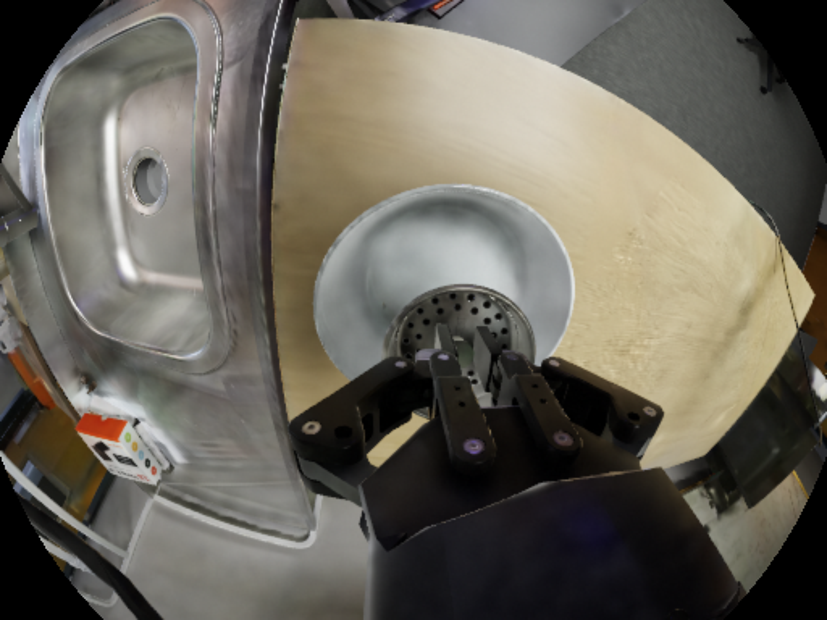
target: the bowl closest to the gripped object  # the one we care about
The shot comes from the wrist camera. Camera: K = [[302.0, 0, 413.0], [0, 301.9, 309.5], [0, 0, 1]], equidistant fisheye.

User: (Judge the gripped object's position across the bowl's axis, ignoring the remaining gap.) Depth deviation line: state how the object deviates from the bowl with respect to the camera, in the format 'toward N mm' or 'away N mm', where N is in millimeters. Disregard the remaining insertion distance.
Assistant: toward 3 mm
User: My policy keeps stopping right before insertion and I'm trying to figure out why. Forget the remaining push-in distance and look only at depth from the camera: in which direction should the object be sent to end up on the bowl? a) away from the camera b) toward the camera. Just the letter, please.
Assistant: a
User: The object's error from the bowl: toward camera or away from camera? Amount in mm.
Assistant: Toward camera, 3 mm.
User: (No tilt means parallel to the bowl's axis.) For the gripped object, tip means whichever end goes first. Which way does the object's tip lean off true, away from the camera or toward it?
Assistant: Away
